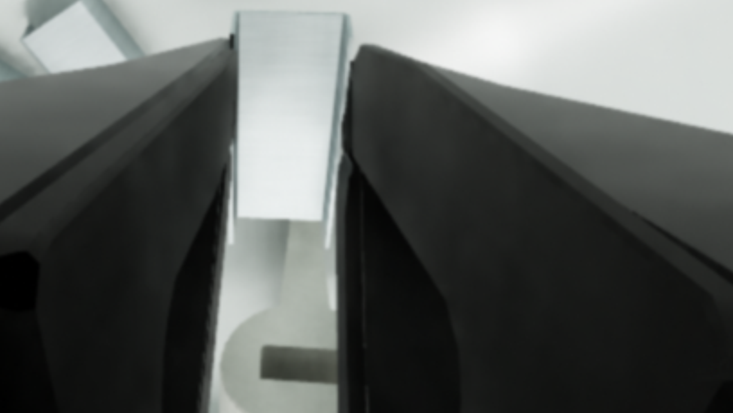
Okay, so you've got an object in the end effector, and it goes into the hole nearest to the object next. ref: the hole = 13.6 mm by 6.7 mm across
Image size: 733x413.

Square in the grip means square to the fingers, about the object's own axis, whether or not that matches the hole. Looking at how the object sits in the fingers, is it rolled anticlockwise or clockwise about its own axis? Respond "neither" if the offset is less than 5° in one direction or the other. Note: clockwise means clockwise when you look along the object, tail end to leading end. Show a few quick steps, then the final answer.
Across its leading end, its midline runs from [230, 228] to [328, 233]
Square in the fingers, that would run from [230, 228] to [328, 233]
So it's rolled about 0°
Answer: neither
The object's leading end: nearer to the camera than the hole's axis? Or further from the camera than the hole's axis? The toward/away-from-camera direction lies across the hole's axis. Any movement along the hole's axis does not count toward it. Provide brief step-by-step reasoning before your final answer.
Leading end at [279, 231], hole at [305, 364]
Gap along the axis ≈ 24.2 mm
Pushed straight in, it lands at [270, 351]
Its miss has a component of 8.7 px further from the camera
Scale that way ≈ 5.04 px/mm
Offset = 8.7 / 5.04 = 1.7 mm
Answer: further
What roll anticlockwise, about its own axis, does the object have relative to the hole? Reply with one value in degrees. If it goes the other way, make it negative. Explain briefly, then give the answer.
Across its leading end, its midline runs from [230, 228] to [328, 233]
Matched to the hole, that would run from [230, 228] to [328, 233]
So it's rolled about 0°
Answer: 0
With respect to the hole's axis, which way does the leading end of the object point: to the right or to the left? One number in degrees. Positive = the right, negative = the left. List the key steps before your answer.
Leading end at [279, 231]
20 mm back along its center line: [286, 99]
If it were straight, that would be at [289, 99]
The difference has a component of 2.3 px to the left
At about 8.62 px/mm, that's 2.3 / 8.62 = 0.3 mm
Its tail end leans asin(0.3 / 20) = 1° that way, so its leading end points to the right
Answer: 1
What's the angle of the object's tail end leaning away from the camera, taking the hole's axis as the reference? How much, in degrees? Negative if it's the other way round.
0
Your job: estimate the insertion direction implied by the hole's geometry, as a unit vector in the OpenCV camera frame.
[-0.01, 0.77, 0.64]
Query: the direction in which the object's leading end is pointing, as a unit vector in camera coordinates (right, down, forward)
[0.01, 0.77, 0.64]
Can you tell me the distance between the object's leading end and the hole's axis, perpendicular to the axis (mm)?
5.8
